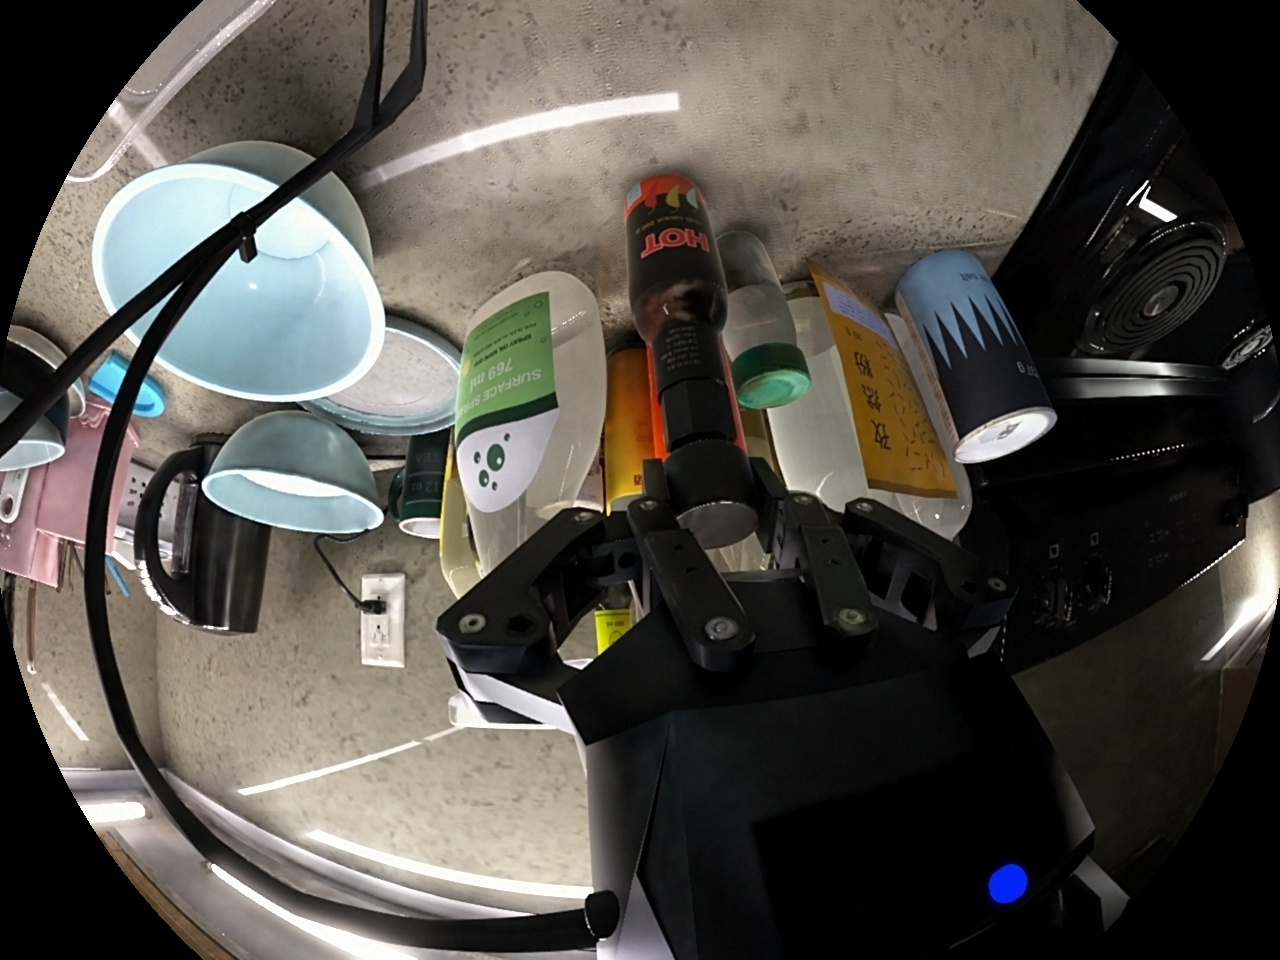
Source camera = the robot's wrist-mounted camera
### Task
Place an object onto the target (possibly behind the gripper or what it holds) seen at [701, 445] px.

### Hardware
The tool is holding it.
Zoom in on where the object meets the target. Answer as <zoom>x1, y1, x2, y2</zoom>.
<zoom>620, 400, 820, 600</zoom>
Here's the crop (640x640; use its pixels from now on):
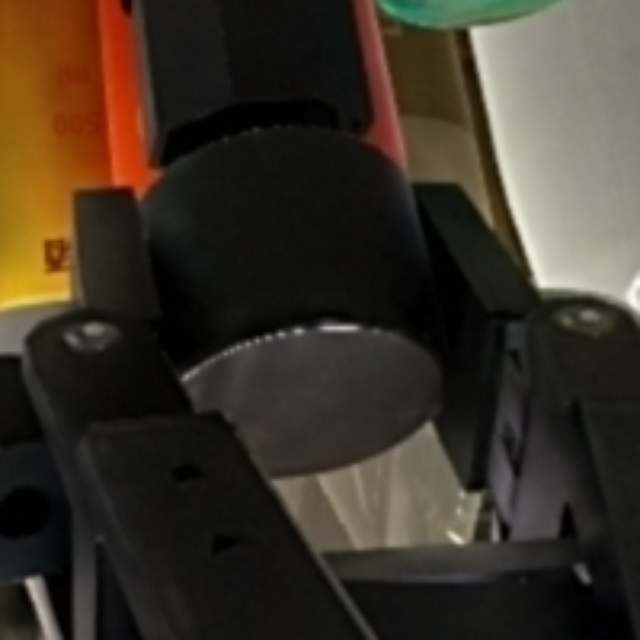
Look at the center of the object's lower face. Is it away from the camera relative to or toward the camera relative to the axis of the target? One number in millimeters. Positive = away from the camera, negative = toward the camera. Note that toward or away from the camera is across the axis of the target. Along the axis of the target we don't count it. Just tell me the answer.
-3.8
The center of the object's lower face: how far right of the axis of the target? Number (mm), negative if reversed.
-0.1
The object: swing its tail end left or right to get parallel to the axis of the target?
Left
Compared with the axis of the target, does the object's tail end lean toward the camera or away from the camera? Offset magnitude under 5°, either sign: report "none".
Toward
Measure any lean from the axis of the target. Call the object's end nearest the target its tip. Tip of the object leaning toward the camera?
No
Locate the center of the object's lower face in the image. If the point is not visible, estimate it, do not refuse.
(270, 223)
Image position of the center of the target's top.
(259, 144)
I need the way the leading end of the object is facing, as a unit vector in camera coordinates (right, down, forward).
[-0.06, -0.79, 0.61]
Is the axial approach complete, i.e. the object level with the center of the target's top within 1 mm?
No
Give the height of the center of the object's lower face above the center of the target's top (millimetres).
11.9 mm
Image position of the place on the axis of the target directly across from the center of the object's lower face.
(272, 234)
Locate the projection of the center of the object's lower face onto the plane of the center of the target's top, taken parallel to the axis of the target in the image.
(257, 131)
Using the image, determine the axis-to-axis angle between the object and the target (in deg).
18.1°
